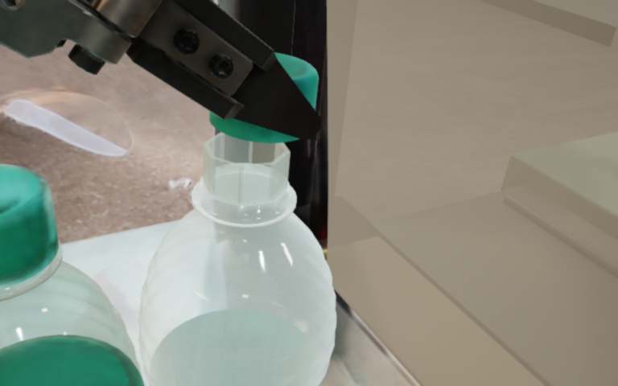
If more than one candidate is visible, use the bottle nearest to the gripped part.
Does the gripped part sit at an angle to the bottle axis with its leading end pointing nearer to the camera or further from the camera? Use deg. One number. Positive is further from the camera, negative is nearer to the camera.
-1
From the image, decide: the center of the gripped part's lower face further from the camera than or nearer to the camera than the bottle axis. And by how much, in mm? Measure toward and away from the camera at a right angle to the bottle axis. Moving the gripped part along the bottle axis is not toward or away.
6.3 mm further
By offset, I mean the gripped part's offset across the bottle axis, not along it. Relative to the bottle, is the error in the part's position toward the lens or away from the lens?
Away from the lens
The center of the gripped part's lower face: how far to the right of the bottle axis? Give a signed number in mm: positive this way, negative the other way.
3.9
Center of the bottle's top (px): [246, 147]
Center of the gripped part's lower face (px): [261, 122]
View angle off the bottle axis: 64°
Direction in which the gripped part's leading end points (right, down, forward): [-0.12, 0.87, 0.48]
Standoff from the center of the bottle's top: 5.5 mm
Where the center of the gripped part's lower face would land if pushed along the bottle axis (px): [260, 139]
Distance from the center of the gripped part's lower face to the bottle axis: 7.4 mm
